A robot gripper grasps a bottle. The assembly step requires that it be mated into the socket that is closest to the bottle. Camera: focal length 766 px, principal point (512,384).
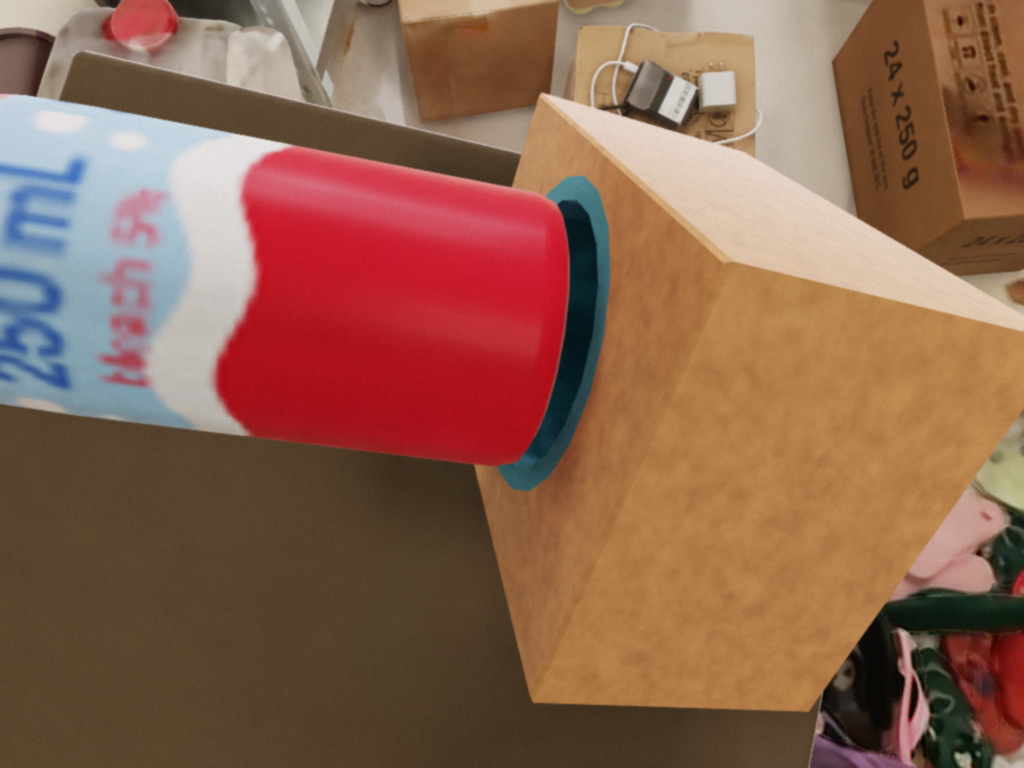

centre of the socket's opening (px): (539,333)
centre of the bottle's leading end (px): (536,335)
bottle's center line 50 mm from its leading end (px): (227,286)
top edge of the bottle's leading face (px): (557,204)
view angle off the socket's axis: 71°
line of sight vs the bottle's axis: 78°
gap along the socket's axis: 2.5 mm
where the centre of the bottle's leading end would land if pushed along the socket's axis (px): (550,337)

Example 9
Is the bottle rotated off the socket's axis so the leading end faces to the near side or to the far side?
near side

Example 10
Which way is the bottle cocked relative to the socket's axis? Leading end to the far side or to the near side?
near side

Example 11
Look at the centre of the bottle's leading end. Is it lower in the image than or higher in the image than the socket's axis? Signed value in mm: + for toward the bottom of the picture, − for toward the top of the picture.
0.3

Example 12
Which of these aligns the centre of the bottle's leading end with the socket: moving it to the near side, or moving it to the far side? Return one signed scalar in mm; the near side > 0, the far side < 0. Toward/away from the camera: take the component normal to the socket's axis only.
-6.1
